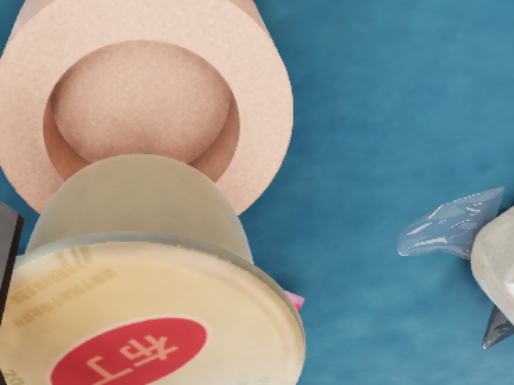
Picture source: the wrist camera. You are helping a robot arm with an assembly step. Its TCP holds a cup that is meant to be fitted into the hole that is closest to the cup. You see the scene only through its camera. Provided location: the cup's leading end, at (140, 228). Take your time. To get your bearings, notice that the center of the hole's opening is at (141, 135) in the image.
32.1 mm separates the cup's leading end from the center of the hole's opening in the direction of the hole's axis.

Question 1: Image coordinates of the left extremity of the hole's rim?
(43, 138)
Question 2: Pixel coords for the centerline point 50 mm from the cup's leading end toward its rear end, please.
(134, 367)
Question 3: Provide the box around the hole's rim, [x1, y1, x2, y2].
[43, 39, 240, 212]
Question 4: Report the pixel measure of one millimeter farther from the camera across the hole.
2.7
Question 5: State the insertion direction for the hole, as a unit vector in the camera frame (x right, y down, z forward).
[-0.03, -0.65, 0.76]
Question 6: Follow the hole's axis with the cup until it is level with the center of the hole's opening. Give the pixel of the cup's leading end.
(139, 167)
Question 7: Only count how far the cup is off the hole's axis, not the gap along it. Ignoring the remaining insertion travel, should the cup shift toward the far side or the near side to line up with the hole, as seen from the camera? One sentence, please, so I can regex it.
It should shift toward the near side.
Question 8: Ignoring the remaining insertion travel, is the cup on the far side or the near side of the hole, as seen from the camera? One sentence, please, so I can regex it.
It is on the far side.
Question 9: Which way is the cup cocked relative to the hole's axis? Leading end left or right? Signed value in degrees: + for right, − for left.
+3
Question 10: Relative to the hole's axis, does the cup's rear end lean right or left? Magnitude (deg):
Left, 3 degrees
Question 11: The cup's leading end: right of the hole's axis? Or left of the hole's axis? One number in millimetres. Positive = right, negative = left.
-1
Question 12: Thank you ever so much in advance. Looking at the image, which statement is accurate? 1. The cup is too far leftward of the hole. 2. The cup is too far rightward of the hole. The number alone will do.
1
